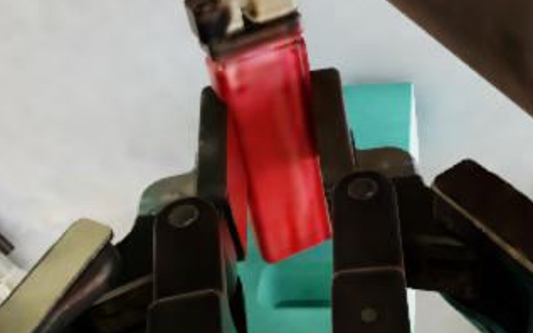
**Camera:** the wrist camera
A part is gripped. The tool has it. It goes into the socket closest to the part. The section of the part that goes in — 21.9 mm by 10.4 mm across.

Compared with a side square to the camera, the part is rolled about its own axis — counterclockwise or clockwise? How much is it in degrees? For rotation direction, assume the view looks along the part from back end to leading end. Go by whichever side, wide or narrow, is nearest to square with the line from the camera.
14° counterclockwise
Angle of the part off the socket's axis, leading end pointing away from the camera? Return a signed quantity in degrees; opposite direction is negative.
-4
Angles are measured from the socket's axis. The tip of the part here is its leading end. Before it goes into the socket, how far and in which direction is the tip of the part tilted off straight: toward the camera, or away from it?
4° toward the camera
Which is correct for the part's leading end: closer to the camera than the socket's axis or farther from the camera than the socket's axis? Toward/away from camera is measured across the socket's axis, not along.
Farther
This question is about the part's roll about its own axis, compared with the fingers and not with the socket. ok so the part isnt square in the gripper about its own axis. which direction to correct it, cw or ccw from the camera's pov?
cw
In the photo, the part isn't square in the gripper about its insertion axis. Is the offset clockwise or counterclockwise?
Counterclockwise
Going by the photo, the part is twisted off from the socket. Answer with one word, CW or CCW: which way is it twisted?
CCW
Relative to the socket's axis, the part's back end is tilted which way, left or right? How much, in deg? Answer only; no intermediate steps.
0°
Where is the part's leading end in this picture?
(297, 245)
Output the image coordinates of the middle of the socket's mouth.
(307, 284)
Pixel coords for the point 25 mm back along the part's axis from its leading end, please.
(278, 170)
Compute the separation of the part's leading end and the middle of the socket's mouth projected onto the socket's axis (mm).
11.5
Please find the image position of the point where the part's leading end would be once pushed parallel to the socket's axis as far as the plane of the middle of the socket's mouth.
(304, 274)
